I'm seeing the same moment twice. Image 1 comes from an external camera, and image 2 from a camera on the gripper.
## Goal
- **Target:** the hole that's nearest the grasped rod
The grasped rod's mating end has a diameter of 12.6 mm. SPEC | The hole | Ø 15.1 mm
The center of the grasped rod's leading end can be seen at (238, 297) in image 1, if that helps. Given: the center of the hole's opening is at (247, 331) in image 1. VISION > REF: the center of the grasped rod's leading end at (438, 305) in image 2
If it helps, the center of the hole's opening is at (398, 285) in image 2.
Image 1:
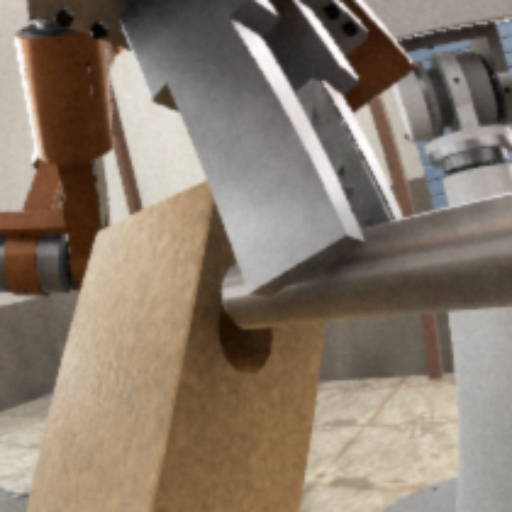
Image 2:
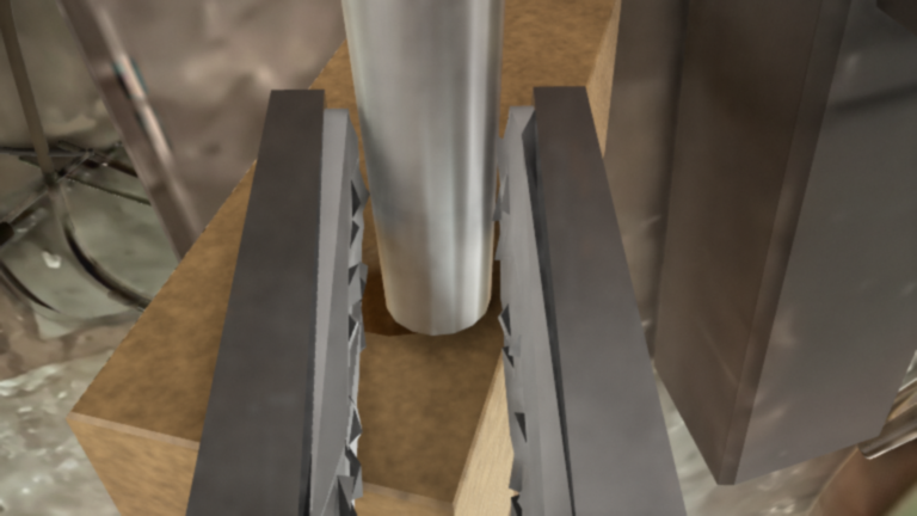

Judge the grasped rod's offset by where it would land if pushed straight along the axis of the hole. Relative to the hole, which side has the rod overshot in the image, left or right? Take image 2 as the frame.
Right
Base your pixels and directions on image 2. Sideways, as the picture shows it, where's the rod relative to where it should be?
Too far right
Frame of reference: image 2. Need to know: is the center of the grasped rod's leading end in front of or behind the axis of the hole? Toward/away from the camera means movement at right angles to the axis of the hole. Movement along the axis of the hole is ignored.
in front
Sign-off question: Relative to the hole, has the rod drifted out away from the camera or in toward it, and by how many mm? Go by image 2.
In toward the camera, 5.7 mm
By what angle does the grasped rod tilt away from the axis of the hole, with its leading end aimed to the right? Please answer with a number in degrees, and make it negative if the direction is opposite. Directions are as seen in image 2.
-1
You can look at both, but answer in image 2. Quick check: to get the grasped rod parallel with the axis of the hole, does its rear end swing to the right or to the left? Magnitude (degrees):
1° left
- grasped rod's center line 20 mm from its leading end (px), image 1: (342, 278)
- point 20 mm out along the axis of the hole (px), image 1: (347, 319)
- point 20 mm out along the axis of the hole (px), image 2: (383, 141)
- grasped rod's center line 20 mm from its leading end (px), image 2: (431, 154)
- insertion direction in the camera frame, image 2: [0.03, 0.72, 0.69]
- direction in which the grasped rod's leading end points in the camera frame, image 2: [0.02, 0.73, 0.69]
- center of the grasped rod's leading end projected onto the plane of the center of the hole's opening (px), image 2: (439, 318)
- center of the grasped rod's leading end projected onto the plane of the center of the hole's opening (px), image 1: (229, 299)
